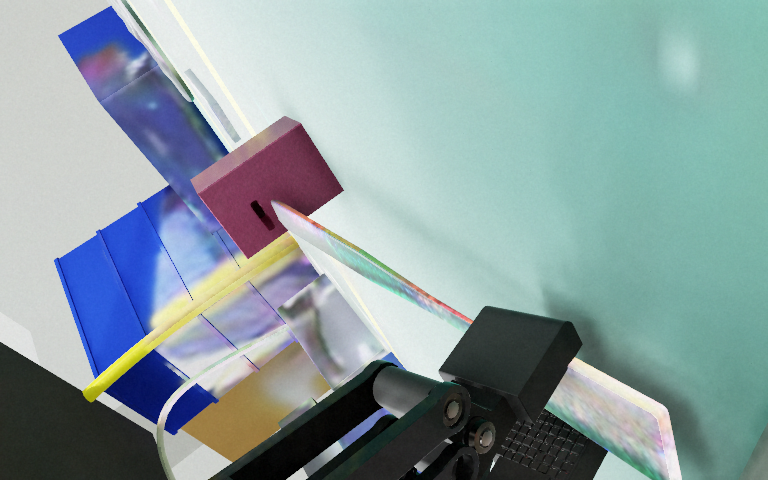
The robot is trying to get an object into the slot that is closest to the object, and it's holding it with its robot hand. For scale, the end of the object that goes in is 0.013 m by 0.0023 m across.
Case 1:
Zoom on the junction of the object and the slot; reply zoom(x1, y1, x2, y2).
zoom(210, 150, 330, 270)
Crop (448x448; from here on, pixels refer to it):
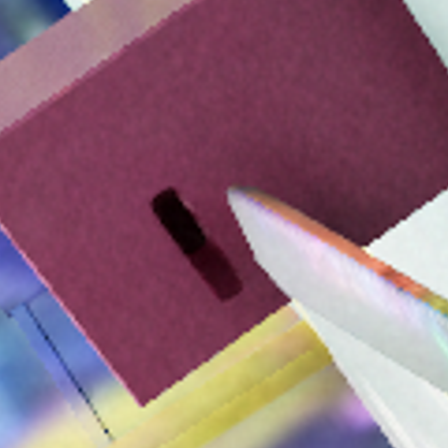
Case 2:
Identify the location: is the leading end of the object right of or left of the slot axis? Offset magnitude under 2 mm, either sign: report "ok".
right
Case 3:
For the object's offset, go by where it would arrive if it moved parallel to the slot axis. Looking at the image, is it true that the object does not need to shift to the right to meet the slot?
Yes
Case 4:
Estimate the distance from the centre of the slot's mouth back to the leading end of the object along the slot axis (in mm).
3 mm
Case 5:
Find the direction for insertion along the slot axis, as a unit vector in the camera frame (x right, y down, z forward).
[-0.36, -0.27, 0.89]
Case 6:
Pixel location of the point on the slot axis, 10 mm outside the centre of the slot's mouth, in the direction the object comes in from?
(216, 268)
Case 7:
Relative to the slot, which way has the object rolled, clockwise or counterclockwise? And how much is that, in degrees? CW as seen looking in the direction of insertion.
clockwise, 9 degrees
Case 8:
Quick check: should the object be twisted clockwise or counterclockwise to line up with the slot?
counterclockwise
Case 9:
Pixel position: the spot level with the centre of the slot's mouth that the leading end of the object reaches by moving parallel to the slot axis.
(244, 220)
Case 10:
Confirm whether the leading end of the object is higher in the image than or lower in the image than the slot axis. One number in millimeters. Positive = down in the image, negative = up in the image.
-2
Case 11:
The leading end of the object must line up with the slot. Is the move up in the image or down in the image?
down
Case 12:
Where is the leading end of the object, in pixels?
(249, 226)
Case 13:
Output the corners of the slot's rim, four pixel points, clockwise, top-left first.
(146, 202), (173, 182), (248, 286), (221, 305)
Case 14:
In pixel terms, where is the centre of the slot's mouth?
(198, 244)
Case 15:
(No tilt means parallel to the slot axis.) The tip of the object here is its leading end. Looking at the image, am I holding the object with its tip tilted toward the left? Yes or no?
Yes
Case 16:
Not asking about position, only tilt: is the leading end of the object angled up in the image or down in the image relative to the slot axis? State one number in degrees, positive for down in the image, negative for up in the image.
+1
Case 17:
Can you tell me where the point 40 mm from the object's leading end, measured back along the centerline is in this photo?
(396, 314)
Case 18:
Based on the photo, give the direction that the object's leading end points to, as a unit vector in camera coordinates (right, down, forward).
[-0.48, -0.24, 0.84]
